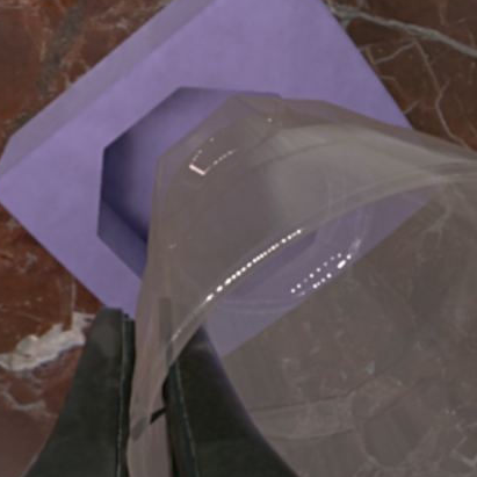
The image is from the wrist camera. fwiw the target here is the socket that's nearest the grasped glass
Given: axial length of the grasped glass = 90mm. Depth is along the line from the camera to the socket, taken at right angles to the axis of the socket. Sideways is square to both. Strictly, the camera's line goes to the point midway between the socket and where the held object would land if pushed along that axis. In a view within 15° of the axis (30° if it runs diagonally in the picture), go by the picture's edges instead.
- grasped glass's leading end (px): (262, 204)
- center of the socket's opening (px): (215, 200)
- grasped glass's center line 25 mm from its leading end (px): (288, 243)
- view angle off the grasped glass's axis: 27°
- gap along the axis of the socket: 18.5 mm
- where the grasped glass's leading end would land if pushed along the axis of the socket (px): (248, 178)
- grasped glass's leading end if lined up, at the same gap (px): (224, 228)
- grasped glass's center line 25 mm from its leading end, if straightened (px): (284, 248)

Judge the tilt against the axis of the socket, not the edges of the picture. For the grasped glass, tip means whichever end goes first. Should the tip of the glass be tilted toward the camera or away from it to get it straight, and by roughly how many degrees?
Toward the camera, 2°

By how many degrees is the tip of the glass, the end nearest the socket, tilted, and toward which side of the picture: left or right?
3° to the left

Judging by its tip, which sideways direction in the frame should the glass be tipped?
Right

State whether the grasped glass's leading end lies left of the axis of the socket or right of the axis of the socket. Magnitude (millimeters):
12.0 mm right

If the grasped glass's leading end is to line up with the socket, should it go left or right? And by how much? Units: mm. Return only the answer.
12.0 mm left

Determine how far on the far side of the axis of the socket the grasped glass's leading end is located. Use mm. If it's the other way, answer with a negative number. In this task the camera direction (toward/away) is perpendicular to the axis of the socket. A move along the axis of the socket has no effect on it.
-2.1

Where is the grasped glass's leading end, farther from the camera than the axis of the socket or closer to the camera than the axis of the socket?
closer
